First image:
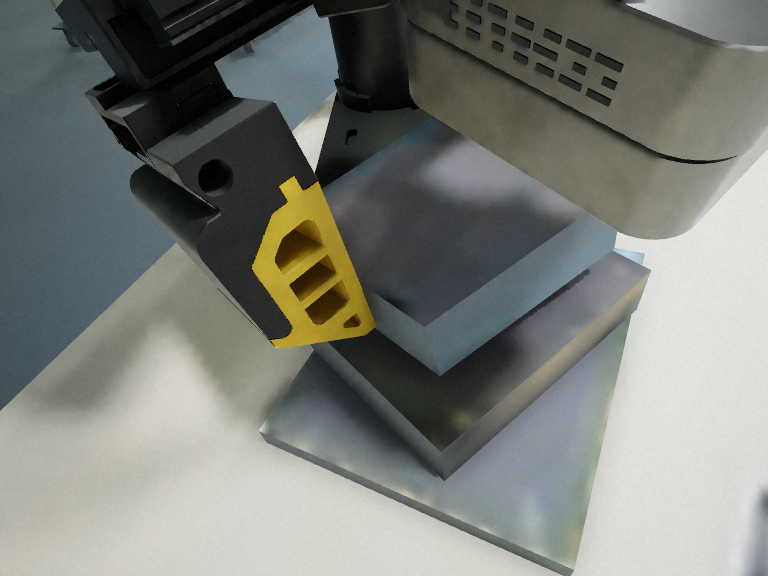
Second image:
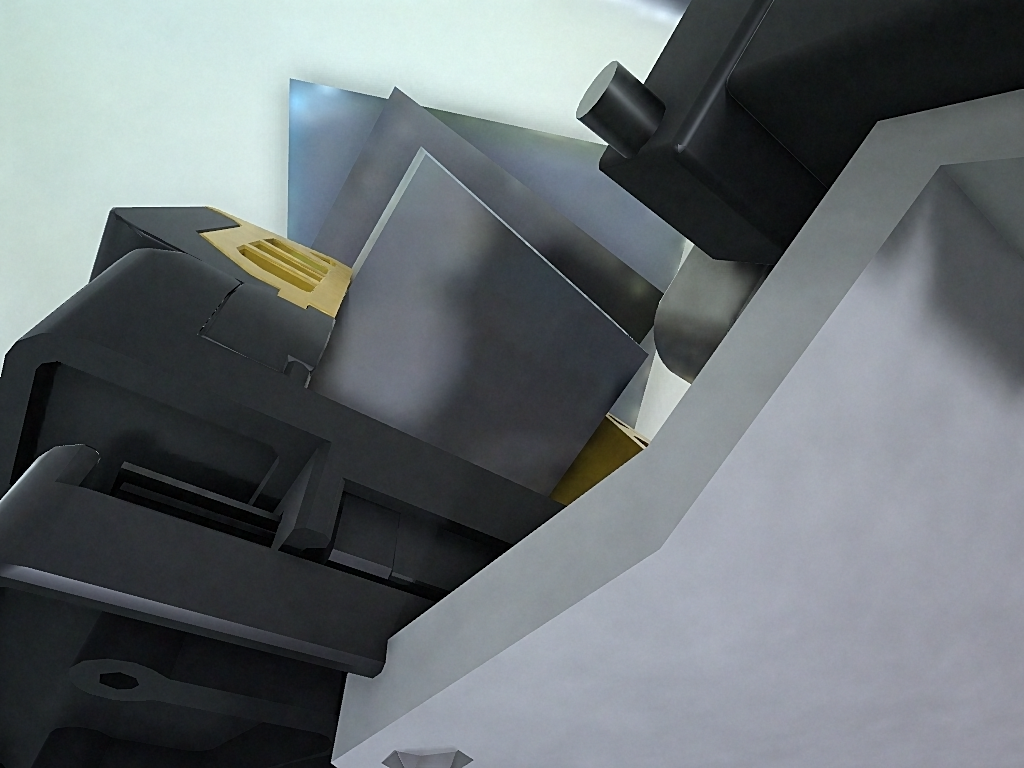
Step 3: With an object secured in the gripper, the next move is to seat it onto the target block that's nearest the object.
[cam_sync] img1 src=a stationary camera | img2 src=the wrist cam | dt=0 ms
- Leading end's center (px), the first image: [443, 260]
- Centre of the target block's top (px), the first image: [470, 292]
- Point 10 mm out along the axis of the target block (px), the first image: [470, 270]
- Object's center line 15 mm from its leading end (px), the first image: [436, 227]
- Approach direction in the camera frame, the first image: [0.13, 0.67, 0.73]
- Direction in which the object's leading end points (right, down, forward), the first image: [0.23, 0.62, 0.75]
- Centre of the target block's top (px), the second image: [478, 310]
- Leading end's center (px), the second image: [461, 353]
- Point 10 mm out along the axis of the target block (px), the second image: [480, 320]
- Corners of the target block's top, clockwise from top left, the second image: [395, 85], [680, 296], [540, 479], [261, 327]
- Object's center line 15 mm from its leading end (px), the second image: [468, 377]
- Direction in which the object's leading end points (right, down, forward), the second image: [-0.18, -0.44, 0.88]
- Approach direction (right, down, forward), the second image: [-0.12, -0.36, 0.93]
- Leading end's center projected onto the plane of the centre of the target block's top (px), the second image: [460, 344]
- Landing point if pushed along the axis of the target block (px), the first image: [444, 277]

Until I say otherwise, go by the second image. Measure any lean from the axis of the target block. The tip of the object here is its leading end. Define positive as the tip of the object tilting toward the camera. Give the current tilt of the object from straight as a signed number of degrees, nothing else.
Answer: 6

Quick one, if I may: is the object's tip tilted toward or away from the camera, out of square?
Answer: Toward

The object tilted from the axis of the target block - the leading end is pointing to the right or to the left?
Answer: Left

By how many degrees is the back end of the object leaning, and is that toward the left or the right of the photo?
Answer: 3°, toward the right.

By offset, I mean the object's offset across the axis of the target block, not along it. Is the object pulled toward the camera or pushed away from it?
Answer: pushed

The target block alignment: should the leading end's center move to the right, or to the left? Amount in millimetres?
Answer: Right, 6.3 mm

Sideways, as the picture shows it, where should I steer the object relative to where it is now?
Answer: Further right
